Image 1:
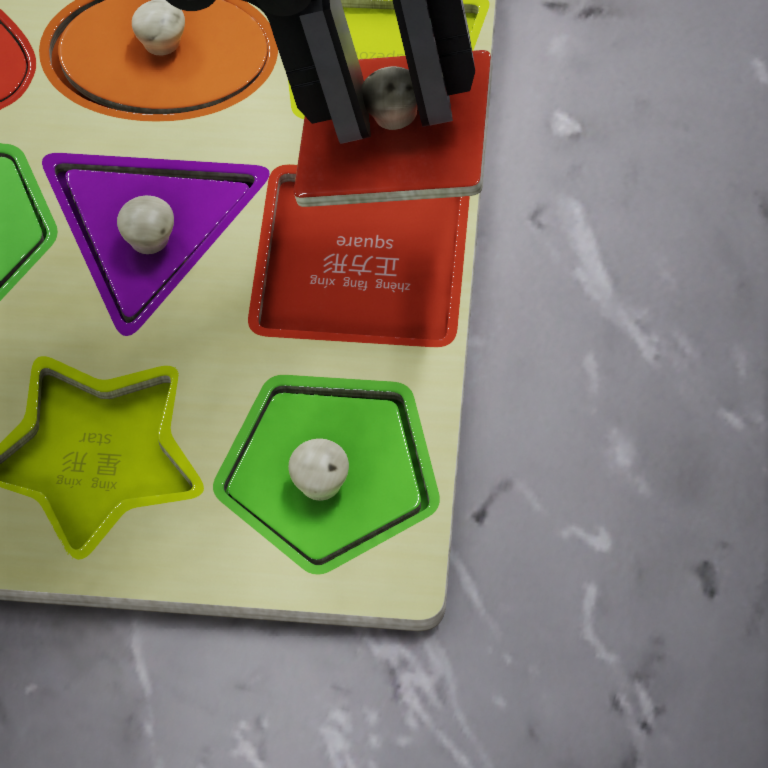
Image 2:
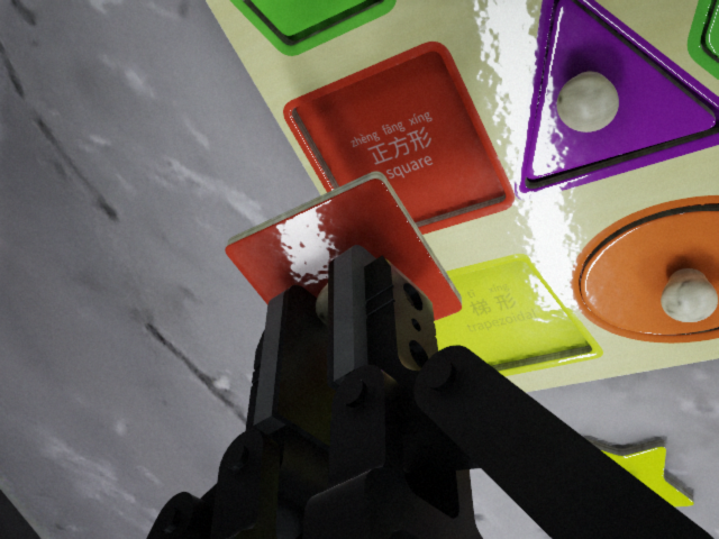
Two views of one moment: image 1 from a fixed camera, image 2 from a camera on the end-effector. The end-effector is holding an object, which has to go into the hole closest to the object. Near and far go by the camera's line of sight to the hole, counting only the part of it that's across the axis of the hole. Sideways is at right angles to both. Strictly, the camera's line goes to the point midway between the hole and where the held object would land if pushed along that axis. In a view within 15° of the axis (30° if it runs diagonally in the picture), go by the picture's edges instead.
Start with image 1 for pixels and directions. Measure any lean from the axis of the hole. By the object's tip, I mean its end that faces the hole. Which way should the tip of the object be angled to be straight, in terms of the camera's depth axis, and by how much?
Away from the camera, 8°

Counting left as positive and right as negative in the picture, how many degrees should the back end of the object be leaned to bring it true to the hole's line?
-9°

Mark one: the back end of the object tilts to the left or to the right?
left

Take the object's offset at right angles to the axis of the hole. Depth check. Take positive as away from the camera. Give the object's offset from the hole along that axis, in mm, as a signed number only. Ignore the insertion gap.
+7.7

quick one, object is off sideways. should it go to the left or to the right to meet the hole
to the left
